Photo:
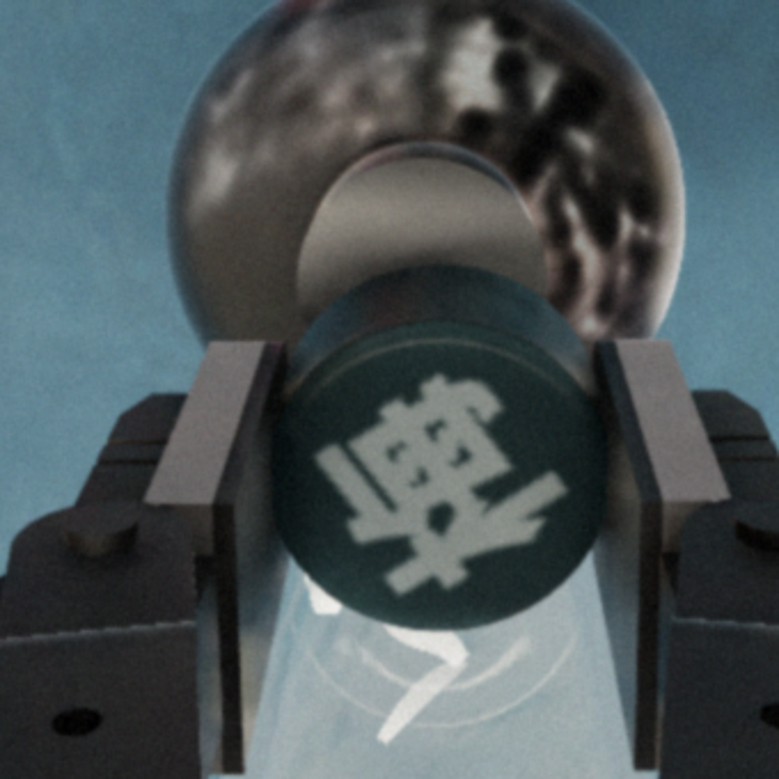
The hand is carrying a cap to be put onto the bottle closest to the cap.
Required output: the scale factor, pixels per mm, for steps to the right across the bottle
10.4
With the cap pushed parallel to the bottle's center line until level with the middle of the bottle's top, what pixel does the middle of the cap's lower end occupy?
[440, 400]
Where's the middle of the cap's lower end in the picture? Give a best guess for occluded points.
[440, 410]
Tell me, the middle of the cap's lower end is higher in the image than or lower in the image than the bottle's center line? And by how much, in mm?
11.5 mm lower
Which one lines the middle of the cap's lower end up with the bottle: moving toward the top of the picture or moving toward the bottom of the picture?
up
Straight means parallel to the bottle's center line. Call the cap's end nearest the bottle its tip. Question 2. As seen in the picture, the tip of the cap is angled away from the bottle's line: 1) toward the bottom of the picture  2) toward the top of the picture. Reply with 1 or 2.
2
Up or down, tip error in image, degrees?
Up 11°
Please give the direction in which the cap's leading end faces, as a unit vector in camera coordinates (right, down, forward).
[-0.01, -0.29, 0.96]
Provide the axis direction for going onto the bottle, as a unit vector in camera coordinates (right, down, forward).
[-0.03, -0.10, 0.99]
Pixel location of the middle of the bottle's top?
[422, 282]
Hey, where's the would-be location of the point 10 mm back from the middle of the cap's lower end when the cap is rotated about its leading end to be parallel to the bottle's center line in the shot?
[441, 439]
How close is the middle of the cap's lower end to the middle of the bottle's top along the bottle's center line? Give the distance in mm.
Hard to tell when looking along the axis: about 0 to 15 mm. A side view would settle it.
